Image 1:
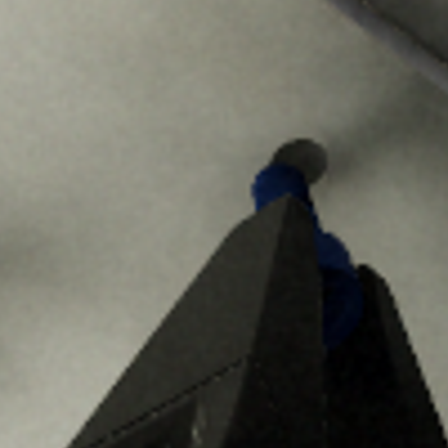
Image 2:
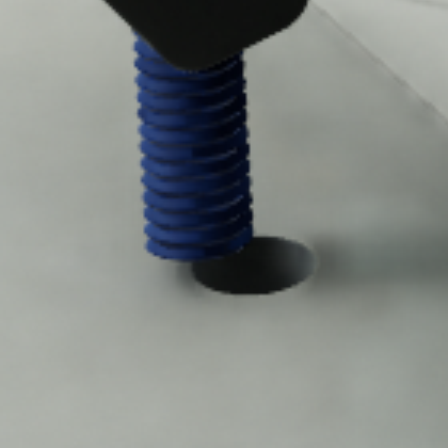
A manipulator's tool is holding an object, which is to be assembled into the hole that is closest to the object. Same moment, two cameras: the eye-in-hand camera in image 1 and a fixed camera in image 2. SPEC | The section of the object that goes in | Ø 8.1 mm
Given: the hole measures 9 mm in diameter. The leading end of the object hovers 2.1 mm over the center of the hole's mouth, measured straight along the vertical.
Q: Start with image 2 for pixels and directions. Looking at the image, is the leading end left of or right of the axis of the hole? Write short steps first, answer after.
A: Leading end at (199, 241), hole at (254, 264)
Gap along the axis ≈ 2.1 mm
Pushed straight in, it lands at (201, 266)
Its miss has a component of 53.1 px left
Scale that way ≈ 13.6 px/mm
Offset = 53.1 / 13.6 = 3.9 mm
Answer: left
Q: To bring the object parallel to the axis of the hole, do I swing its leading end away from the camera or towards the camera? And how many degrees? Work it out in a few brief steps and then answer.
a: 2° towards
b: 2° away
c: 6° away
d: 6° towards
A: If it were straight, the object would be seen about 62° from end-on
It's seen about 68° from end-on
Its back end leans 68 - 62 = 6° away from the camera, so its leading end points towards the camera
Answer: c
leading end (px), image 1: (277, 185)
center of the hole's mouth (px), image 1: (298, 165)
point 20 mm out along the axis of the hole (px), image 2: (237, 20)
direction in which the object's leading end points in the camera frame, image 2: [0.05, 0.93, 0.35]
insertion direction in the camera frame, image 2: [0.06, 0.89, 0.45]
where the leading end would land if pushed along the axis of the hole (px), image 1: (275, 176)
